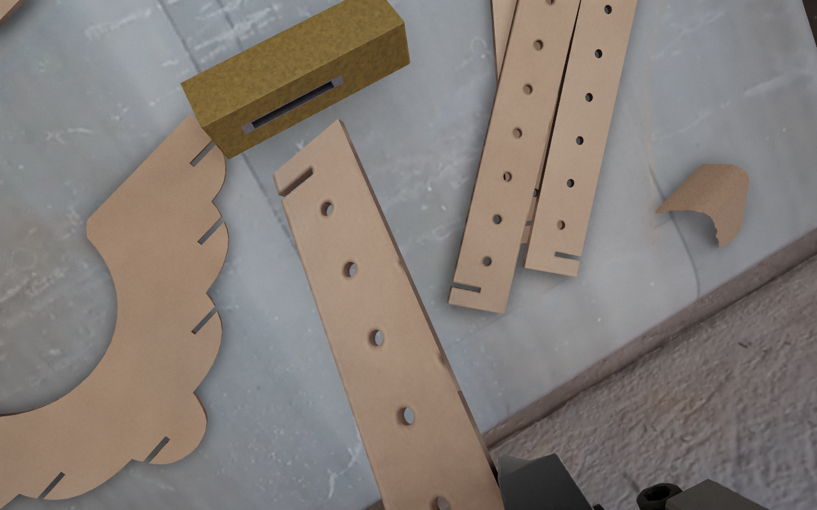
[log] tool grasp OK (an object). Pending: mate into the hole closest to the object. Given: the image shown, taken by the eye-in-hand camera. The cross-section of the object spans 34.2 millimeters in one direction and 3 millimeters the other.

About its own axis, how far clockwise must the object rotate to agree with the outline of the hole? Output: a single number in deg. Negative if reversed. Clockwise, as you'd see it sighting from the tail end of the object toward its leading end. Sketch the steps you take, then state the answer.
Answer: Across its leading end, its midline runs from [274, 176] to [340, 120]
Matched to the hole, that would run from [262, 167] to [349, 131]
So it's rolled about 26° counterclockwise
=> +26

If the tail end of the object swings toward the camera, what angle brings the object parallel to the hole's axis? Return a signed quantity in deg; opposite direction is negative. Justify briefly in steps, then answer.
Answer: Leading end at [306, 149]
50 mm back along its center line: [351, 266]
If it were straight, that would be at [369, 256]
The difference has a component of 0.2 px away from the camera
At about 1.3 px/mm, that's 0.2 / 1.3 = 0.2 mm
Its tail end leans asin(0.2 / 50) = 0° that way
=> 0

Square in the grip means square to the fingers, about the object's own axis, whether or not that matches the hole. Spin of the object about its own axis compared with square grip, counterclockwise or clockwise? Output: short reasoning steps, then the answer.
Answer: Across its leading end, its midline runs from [274, 176] to [340, 120]
Square in the fingers, that would run from [264, 169] to [349, 129]
So it's rolled about 21° counterclockwise
=> counterclockwise

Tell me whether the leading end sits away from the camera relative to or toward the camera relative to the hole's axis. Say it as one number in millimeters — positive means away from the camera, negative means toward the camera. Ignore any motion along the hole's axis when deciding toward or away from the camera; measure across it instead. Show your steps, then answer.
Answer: Leading end at [306, 149], hole at [293, 104]
Gap along the axis ≈ 22.5 mm
Pushed straight in, it lands at [282, 108]
Its miss has a component of 1.8 px toward the camera
Scale that way ≈ 1.98 px/mm
Offset = 1.8 / 1.98 = 0.9 mm
=> -0.9

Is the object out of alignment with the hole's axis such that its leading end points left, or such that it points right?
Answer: right

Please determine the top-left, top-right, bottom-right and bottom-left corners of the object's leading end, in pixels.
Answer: [271, 174], [338, 118], [343, 122], [277, 177]

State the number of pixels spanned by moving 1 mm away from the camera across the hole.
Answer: 2.0

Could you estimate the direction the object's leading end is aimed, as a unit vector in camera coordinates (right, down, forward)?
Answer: [-0.38, -0.84, 0.38]
